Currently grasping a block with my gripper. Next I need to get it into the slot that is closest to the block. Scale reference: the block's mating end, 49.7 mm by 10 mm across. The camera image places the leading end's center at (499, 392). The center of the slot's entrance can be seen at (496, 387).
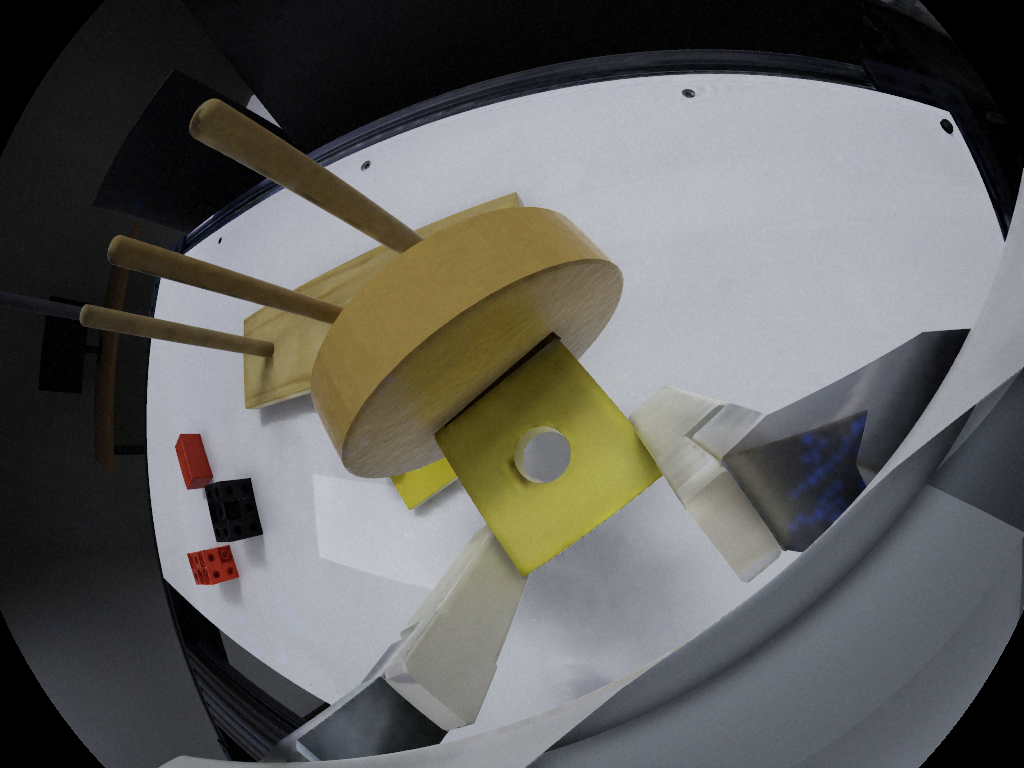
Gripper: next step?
Tilt the block's rear end 9.5 degrees further from the camera, pivoting on its leading end. Twist it 8.9 degrees anticlockwise, as seen from its rear end. Shift the block 3 mm further from the camera. Then push it straight in.
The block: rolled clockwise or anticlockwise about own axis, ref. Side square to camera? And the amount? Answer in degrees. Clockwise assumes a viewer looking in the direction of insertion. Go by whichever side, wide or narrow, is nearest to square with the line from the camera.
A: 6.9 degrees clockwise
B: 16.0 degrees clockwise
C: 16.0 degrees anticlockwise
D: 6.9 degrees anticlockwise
D
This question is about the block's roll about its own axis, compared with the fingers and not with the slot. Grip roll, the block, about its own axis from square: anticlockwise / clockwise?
clockwise
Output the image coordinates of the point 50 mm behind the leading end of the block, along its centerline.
(595, 523)
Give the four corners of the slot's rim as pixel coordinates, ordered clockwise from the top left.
(432, 435), (552, 331), (561, 338), (450, 433)
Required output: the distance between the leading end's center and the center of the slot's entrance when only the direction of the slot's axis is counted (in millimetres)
3 mm
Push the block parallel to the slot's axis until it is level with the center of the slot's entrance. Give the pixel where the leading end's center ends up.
(494, 385)
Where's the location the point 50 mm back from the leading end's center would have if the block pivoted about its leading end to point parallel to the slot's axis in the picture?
(594, 522)
